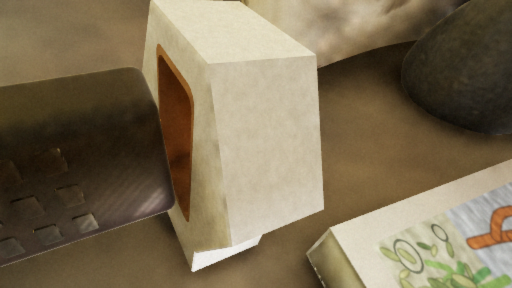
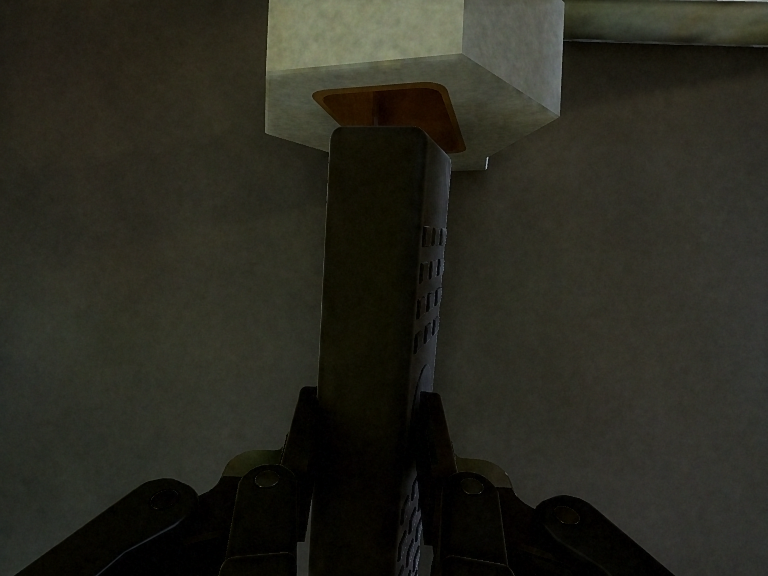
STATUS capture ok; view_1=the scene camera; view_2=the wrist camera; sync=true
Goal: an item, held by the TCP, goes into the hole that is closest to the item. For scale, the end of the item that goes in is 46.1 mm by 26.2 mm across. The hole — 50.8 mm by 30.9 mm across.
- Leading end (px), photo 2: (398, 140)
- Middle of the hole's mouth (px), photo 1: (173, 139)

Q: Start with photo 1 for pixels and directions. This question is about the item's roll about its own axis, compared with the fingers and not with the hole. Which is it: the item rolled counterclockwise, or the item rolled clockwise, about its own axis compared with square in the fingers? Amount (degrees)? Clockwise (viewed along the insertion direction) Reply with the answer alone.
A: Counterclockwise, 19 degrees
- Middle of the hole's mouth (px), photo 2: (399, 127)
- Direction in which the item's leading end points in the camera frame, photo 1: [0.90, -0.26, 0.36]

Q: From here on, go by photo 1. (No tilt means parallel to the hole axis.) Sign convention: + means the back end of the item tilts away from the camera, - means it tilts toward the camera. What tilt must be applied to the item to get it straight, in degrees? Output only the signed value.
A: -7
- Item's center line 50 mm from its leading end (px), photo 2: (386, 307)
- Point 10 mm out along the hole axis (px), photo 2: (398, 160)

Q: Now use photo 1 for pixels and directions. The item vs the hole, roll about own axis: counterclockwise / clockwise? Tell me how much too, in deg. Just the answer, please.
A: Counterclockwise, 1 degree
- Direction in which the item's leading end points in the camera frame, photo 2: [0.07, -0.99, -0.13]
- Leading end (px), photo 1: (161, 140)
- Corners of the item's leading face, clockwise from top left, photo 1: (141, 63), (158, 105), (178, 207), (162, 163)
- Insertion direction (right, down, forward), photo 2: [0.04, -1.00, 0.00]
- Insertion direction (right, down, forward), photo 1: [0.85, -0.20, 0.48]
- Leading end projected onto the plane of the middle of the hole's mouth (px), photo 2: (398, 126)
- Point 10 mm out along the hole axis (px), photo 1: (143, 145)
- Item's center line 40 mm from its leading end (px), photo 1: (19, 176)
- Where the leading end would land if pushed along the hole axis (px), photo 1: (173, 138)
